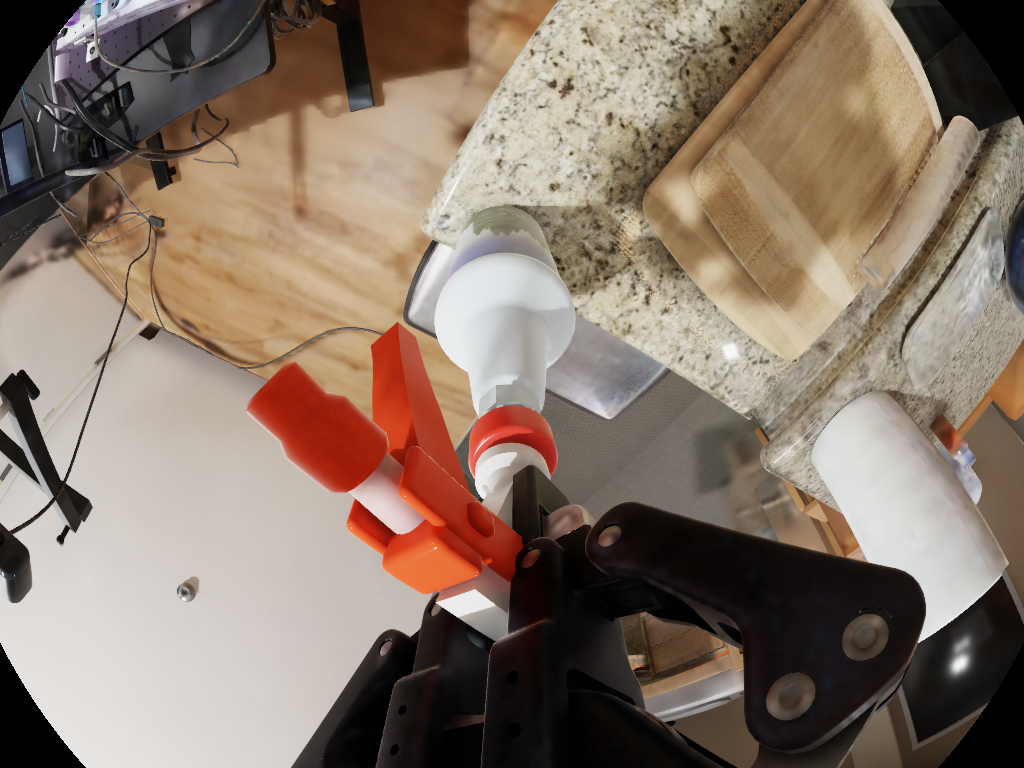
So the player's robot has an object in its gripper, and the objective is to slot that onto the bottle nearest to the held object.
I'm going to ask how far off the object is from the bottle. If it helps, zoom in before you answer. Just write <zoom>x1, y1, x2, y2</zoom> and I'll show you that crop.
<zoom>430, 350, 590, 510</zoom>
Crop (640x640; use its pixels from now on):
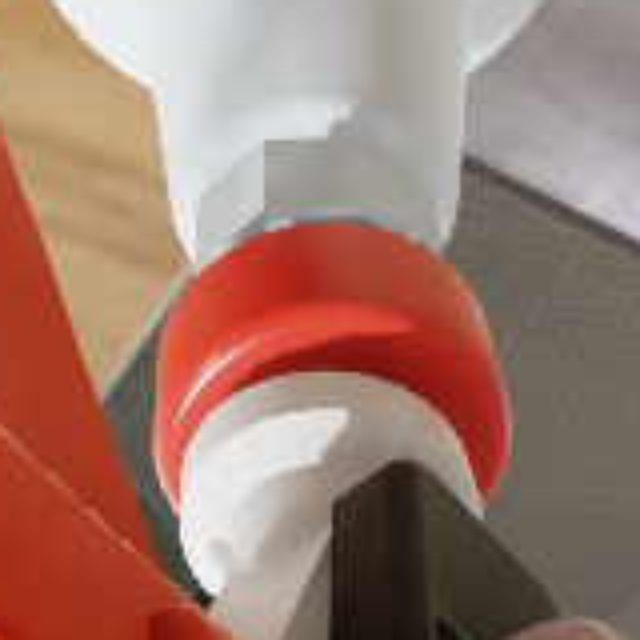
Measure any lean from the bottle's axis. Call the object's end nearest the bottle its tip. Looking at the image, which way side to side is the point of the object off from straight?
Left
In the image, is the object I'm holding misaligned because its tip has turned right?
No
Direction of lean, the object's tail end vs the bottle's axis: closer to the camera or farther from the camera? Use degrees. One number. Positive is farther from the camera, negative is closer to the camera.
-11
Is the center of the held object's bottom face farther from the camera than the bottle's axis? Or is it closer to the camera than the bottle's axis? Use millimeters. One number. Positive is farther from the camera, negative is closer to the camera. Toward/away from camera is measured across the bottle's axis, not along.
-1.9
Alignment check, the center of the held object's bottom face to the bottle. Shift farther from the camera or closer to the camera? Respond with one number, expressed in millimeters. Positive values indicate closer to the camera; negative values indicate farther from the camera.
-1.9
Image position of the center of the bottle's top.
(320, 300)
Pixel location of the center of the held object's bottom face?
(324, 367)
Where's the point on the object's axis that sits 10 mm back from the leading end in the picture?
(332, 427)
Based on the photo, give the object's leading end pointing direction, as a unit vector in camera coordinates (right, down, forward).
[-0.07, -0.44, 0.90]
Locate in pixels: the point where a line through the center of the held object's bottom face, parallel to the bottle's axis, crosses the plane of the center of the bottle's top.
(320, 287)
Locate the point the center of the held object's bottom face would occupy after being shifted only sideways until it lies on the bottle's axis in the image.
(324, 380)
